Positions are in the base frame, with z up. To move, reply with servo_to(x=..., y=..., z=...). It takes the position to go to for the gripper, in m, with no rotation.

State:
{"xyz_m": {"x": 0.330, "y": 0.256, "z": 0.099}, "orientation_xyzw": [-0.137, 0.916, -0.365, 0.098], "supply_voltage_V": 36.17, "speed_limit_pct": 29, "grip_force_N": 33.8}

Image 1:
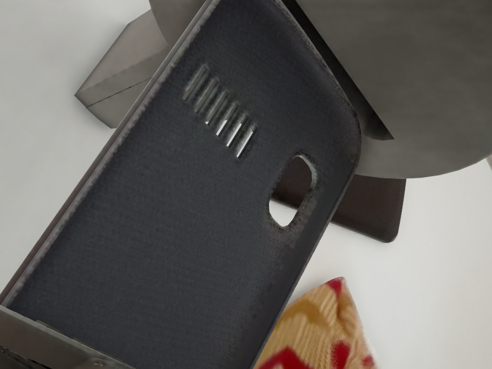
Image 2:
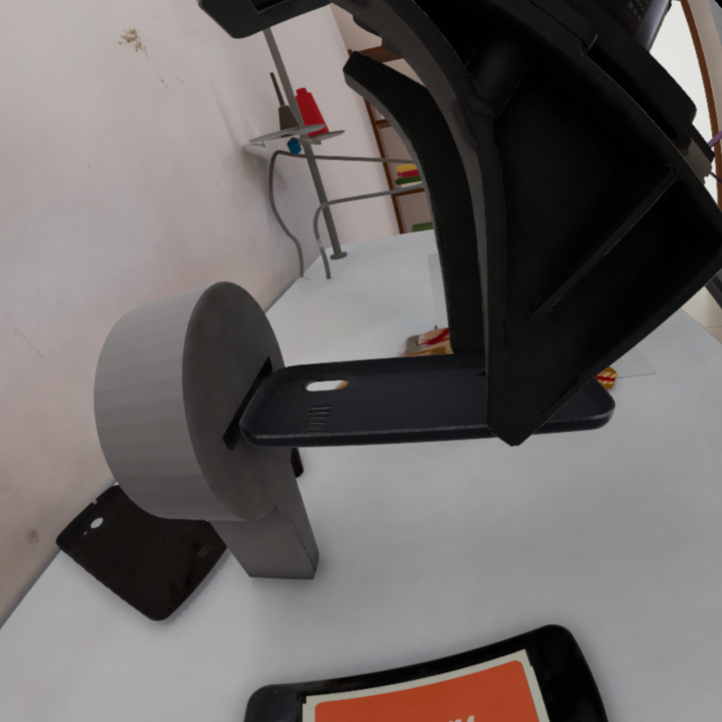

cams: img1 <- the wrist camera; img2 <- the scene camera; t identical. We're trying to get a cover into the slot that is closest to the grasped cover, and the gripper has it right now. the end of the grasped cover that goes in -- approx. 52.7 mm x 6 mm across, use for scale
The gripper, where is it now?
{"x": 0.330, "y": 0.256, "z": 0.099}
